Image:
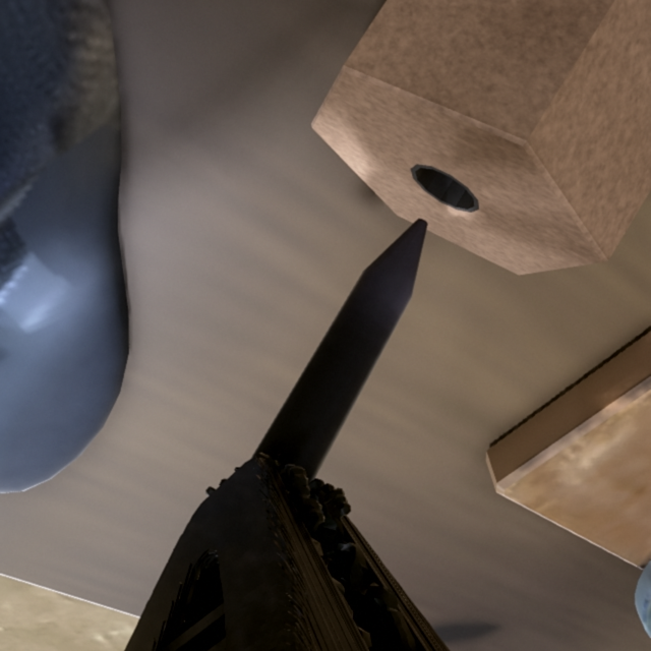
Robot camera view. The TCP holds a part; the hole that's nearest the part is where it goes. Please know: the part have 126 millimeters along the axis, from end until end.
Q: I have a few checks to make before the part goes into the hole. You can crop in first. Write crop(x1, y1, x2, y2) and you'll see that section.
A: crop(270, 150, 520, 400)
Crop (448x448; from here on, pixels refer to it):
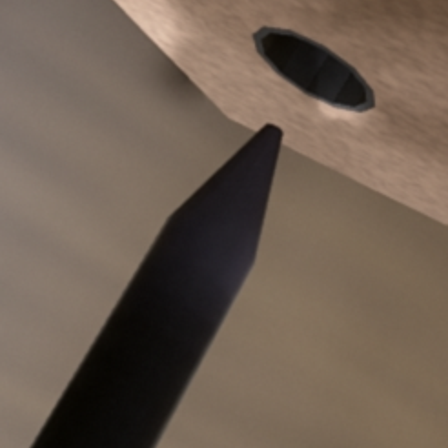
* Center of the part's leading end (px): (274, 129)
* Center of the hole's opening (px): (313, 70)
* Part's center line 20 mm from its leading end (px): (172, 308)
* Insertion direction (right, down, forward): [0.54, -0.84, 0.10]
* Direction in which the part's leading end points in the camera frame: [0.49, -0.84, 0.23]
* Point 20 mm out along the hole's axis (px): (197, 252)
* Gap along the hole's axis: 6 mm
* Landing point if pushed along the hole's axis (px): (306, 78)
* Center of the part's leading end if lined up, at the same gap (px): (279, 123)

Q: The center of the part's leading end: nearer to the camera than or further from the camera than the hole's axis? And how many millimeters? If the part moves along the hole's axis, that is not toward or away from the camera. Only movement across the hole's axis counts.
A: 3 mm further

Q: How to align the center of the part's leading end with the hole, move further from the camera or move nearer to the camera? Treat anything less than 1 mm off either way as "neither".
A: Nearer

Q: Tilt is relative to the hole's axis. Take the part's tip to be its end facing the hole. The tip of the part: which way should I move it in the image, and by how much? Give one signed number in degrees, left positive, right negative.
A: -3°

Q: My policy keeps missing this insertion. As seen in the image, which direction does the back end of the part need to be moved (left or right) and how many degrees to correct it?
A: Left, 3 degrees

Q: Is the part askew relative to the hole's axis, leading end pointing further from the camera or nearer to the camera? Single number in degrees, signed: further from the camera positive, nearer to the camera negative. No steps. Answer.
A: 8

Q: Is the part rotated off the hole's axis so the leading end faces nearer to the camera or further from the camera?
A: Further
